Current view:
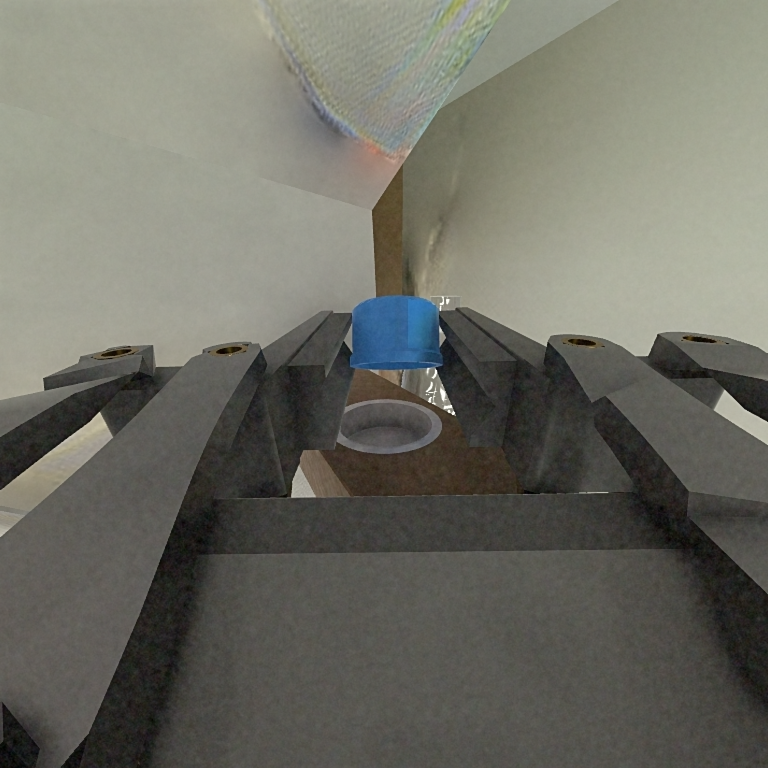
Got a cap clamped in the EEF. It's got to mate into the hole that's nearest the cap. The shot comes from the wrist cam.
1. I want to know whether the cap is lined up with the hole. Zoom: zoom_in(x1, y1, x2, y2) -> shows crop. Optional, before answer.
zoom_in(300, 260, 540, 500)
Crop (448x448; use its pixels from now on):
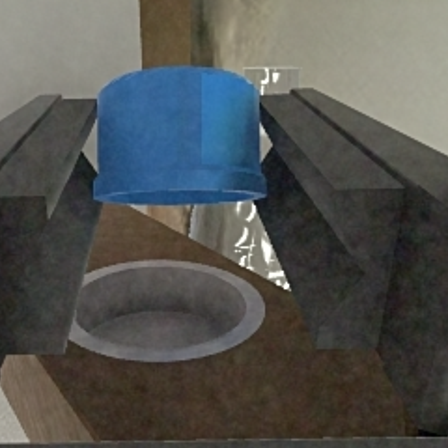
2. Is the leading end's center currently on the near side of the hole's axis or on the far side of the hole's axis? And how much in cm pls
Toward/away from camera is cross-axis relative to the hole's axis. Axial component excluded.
Near side, 0.4 cm
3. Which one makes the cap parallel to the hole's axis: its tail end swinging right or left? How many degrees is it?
Right, 1°
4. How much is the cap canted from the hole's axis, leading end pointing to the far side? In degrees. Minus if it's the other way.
-22
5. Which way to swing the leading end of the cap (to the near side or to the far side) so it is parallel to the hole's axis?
Far side
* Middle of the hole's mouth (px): (158, 301)
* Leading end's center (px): (179, 198)
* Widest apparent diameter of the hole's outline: 175 px
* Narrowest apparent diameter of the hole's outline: 83 px
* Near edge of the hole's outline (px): (156, 349)
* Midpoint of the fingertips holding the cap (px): (176, 147)
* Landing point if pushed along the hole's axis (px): (178, 310)
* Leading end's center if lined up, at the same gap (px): (157, 192)
